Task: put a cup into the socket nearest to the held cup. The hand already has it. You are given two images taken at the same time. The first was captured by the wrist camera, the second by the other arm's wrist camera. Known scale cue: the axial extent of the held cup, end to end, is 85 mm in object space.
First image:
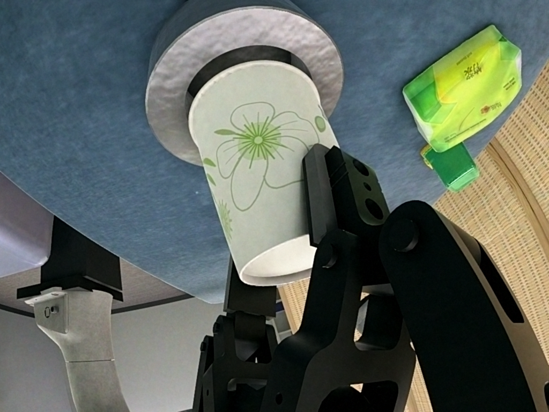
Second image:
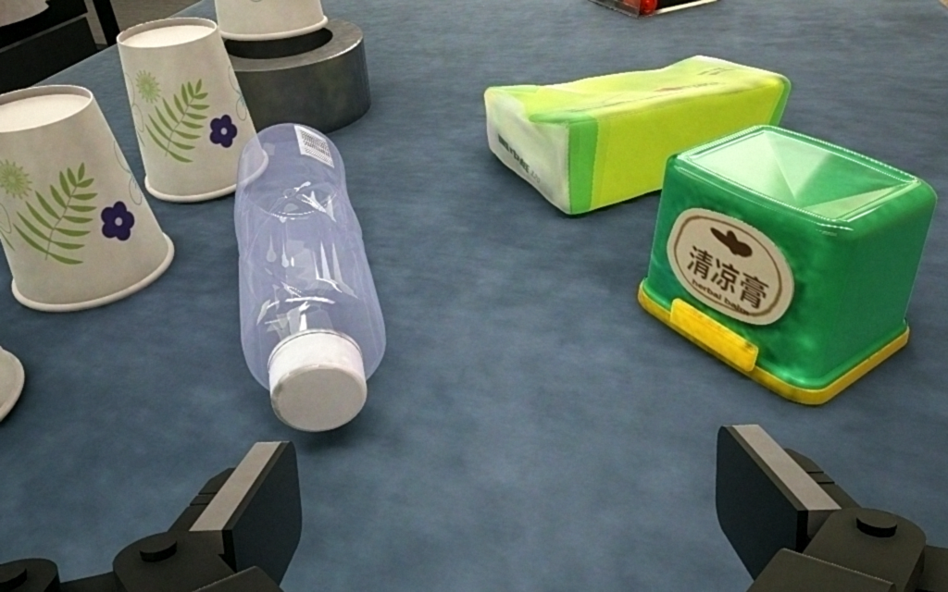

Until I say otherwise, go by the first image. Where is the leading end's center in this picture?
[255, 120]
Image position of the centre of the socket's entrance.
[250, 104]
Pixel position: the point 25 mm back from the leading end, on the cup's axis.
[266, 150]
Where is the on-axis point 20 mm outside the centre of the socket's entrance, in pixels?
[259, 127]
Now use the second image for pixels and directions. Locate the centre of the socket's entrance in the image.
[276, 40]
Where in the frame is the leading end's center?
[271, 28]
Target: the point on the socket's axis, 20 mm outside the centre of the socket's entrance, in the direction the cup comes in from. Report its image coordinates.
[270, 10]
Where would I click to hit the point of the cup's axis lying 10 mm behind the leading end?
[268, 12]
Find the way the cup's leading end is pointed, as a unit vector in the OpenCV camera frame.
[0.05, 0.84, 0.54]
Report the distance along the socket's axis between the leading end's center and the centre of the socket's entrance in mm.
9 mm
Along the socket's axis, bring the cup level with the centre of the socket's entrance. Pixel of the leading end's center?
[274, 42]
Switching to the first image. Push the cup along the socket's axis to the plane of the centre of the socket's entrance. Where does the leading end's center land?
[251, 109]
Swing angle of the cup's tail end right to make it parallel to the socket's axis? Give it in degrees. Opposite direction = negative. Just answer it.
+1
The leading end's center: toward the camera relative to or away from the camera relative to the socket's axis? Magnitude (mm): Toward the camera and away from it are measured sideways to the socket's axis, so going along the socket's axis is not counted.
4 mm away
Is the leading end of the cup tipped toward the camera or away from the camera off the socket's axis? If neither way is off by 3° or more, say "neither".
Away
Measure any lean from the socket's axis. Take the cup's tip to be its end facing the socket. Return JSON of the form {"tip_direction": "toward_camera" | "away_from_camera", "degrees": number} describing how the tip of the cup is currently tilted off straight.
{"tip_direction": "away_from_camera", "degrees": 4}
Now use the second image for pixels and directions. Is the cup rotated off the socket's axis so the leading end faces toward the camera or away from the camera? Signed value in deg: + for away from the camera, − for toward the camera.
-4
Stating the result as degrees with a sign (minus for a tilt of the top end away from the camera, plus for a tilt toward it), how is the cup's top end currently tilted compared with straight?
-4°
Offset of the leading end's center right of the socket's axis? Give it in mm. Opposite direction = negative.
-2
